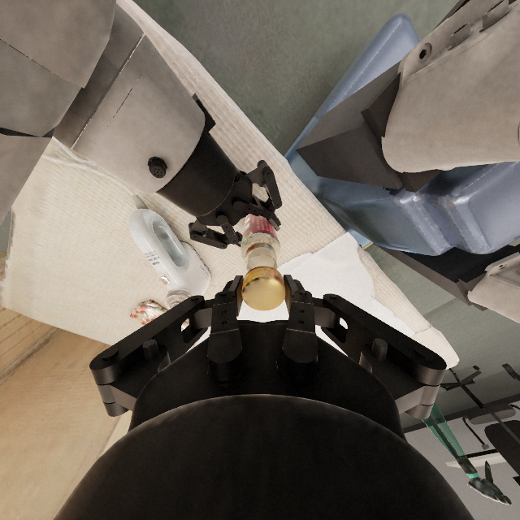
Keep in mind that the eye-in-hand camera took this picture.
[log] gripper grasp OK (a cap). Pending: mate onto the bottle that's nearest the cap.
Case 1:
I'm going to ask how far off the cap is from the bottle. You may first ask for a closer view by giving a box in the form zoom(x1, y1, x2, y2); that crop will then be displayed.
zoom(210, 230, 310, 330)
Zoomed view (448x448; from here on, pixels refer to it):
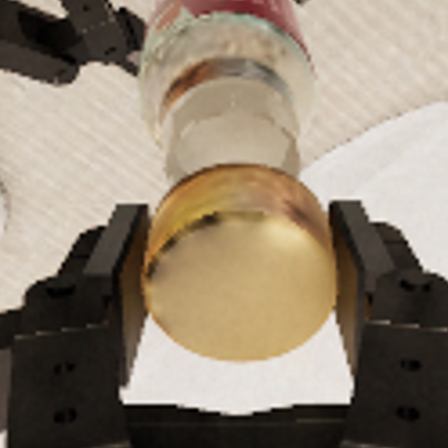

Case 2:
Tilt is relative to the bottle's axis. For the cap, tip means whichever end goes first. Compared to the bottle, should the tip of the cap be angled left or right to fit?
Left.

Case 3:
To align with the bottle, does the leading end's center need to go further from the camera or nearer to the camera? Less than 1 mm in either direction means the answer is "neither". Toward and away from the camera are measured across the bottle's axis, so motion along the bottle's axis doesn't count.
nearer

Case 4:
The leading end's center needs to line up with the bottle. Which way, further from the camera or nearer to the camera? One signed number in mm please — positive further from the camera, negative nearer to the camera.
-3
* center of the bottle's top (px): (233, 168)
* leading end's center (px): (239, 238)
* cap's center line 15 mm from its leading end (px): (239, 283)
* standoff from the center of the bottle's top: 23 mm
